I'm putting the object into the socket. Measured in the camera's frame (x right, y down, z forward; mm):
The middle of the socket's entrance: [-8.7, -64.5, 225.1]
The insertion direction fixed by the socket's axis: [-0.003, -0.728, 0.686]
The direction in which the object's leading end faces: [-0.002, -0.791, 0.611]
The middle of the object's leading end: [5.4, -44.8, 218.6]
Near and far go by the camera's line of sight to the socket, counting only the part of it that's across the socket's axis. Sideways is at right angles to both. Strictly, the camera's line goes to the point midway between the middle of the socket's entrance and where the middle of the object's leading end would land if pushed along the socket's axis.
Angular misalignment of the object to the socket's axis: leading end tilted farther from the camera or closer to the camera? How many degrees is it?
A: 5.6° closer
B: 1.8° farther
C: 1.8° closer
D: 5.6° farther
A

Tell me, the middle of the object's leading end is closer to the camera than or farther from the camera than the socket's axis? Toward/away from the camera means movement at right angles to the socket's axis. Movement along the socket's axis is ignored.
farther

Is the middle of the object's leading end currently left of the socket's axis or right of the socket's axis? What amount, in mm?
right, 14.1 mm
